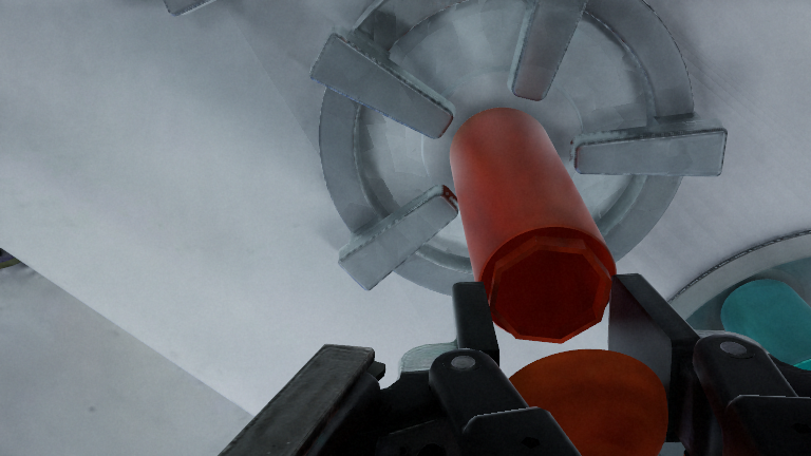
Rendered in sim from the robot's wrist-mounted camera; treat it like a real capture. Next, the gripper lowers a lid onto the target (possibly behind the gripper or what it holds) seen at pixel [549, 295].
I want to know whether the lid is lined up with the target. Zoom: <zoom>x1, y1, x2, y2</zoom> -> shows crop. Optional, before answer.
<zoom>410, 116, 750, 456</zoom>
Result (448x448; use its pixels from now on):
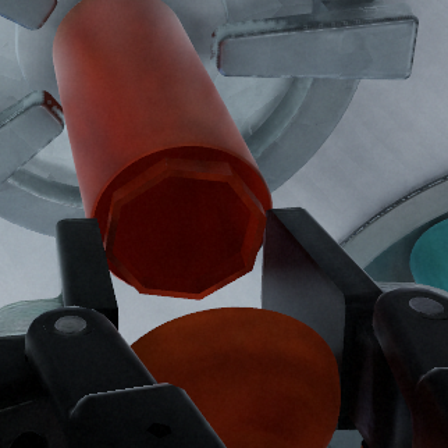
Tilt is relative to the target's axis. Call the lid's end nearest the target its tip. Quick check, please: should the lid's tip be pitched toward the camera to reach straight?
No
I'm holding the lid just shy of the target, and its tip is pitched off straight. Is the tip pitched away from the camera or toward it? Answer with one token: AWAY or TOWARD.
TOWARD
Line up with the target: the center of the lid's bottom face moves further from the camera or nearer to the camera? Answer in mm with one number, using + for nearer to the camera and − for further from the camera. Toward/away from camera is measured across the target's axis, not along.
+4.4
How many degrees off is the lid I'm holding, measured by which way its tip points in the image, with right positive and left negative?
-2°
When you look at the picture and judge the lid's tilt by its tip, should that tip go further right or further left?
The tip should go further right.
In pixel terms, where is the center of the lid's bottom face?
(218, 392)
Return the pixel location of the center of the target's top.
(184, 237)
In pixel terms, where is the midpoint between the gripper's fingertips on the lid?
(177, 261)
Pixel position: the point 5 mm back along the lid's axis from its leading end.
(225, 418)
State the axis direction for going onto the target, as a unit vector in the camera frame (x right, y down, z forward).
[0.05, -0.48, 0.87]
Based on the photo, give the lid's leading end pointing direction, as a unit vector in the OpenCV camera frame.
[0.00, -0.53, 0.85]
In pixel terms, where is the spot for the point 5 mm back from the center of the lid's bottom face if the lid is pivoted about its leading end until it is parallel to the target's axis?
(224, 416)
